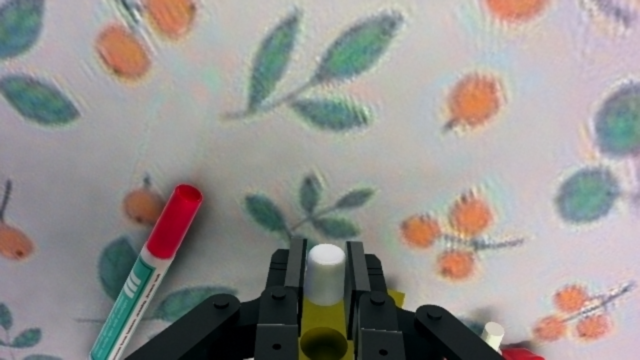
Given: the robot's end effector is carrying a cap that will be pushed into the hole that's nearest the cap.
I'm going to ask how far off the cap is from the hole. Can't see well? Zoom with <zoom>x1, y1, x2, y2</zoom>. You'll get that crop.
<zoom>250, 190, 420, 360</zoom>
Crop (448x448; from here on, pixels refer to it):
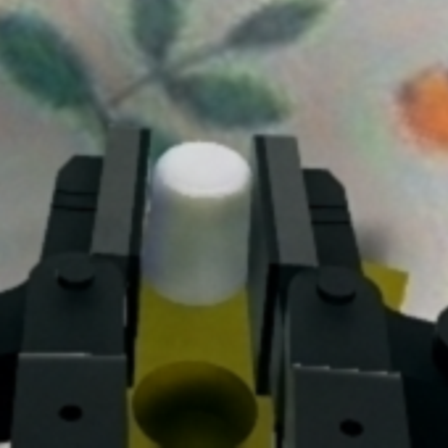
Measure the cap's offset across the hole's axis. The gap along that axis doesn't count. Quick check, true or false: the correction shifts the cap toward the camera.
False
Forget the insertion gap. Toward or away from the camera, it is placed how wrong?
Too much toward the camera
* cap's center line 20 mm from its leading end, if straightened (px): (205, 164)
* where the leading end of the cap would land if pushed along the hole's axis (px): (180, 422)
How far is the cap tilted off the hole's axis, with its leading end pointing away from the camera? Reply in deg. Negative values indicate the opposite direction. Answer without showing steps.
+2
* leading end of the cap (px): (195, 268)
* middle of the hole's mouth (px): (194, 406)
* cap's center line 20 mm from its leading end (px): (203, 166)
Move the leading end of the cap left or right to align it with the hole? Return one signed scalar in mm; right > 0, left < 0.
+2.1
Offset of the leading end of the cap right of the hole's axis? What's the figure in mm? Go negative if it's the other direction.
-2.1
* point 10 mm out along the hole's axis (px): (199, 362)
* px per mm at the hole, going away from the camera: 4.4
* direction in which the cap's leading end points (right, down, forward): [-0.05, 0.87, 0.50]
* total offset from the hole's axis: 4.5 mm
